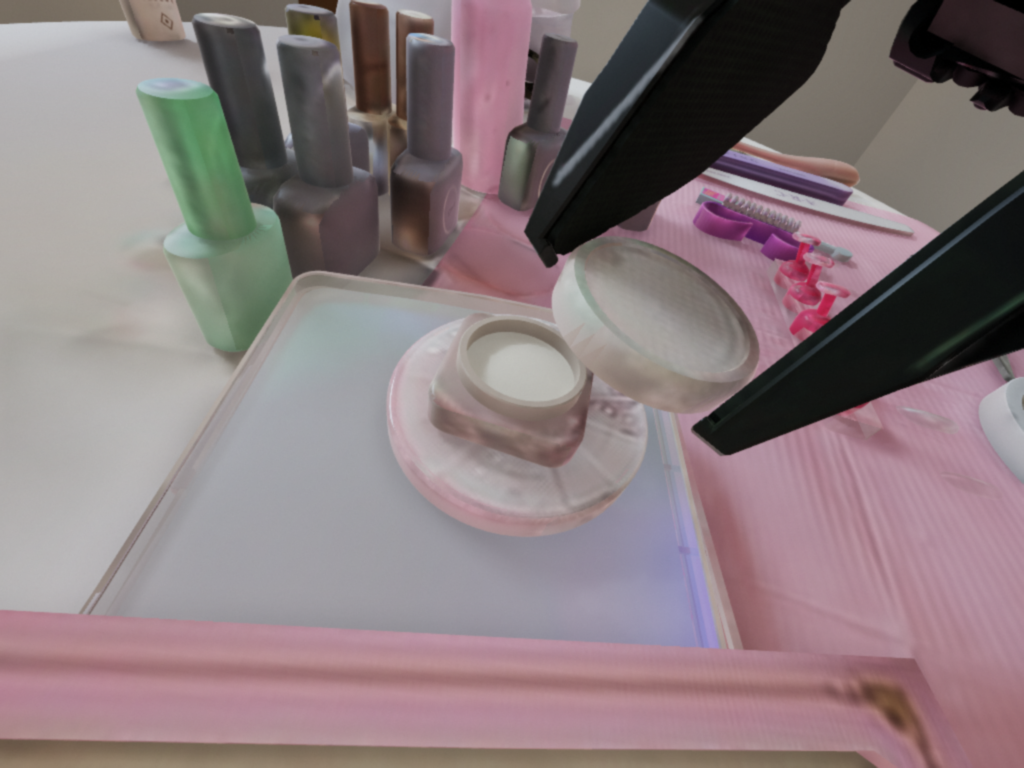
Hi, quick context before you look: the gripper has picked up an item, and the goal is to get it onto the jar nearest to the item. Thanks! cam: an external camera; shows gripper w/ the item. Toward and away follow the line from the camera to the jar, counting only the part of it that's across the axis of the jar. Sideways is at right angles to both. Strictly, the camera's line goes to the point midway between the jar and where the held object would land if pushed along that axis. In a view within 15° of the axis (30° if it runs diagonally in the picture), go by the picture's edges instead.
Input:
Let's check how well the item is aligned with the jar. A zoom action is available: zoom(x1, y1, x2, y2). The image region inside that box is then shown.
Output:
zoom(220, 140, 790, 710)
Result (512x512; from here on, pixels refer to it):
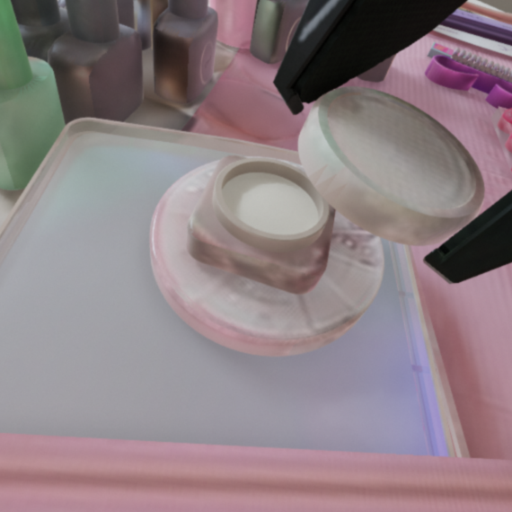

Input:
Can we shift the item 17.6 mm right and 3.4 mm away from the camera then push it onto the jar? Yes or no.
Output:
No. That move goes the wrong way. Tilt the item's upper end 8° left, pivoting on its lower end. Move the item 17.6 mm left and 3.4 mm away from the camera. Then push it straight on.
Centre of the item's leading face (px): [380, 171]
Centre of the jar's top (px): [272, 194]
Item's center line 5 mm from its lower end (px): [396, 151]
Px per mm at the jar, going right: 4.5
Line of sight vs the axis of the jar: 47°
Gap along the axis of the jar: 17.6 mm
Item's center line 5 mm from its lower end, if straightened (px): [392, 149]
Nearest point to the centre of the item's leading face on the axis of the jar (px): [291, 127]
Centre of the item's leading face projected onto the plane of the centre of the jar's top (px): [345, 235]
